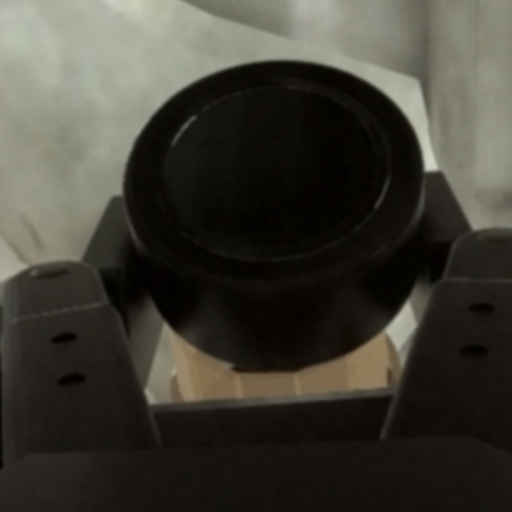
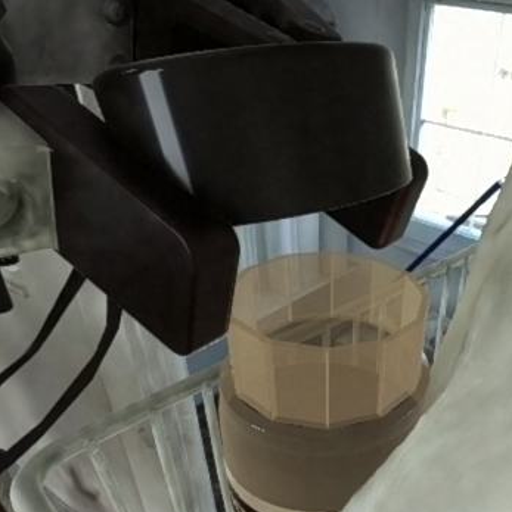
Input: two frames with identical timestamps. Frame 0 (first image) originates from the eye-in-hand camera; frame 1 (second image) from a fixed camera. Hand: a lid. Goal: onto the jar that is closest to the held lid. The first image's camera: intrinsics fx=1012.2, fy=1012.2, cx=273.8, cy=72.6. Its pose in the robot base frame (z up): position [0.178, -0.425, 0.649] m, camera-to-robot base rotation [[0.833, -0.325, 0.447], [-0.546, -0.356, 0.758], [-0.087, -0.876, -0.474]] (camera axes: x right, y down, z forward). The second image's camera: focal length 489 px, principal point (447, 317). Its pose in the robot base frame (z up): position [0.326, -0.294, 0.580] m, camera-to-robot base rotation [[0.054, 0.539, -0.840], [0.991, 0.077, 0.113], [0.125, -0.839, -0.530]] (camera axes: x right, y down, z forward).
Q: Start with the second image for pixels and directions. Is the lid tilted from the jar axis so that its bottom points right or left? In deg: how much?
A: Right, 12°

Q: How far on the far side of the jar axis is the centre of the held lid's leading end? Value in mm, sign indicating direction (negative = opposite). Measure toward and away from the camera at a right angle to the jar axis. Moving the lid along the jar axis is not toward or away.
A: 3.5

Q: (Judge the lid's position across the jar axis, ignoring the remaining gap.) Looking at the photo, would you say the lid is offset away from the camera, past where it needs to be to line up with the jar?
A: Yes

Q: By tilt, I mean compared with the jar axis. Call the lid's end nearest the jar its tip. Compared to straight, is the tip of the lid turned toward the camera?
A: Yes

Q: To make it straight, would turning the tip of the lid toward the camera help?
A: No

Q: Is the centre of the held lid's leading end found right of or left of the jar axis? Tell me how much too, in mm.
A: Left, 7.0 mm

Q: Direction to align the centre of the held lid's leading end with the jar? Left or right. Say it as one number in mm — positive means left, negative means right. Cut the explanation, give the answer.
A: -7.0
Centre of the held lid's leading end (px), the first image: (281, 244)
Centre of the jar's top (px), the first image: (276, 298)
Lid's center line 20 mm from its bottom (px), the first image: (271, 162)
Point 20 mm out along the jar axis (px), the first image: (265, 204)
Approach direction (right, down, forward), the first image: [0.09, 0.88, 0.47]
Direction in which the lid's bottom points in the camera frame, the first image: [0.08, 0.71, 0.70]
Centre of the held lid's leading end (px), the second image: (285, 195)
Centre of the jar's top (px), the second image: (328, 292)
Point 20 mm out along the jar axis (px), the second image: (328, 189)
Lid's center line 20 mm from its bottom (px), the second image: (253, 66)
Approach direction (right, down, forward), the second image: [-0.13, 0.84, 0.53]
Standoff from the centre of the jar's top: 17.3 mm
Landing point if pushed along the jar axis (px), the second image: (290, 283)
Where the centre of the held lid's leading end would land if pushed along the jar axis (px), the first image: (290, 327)
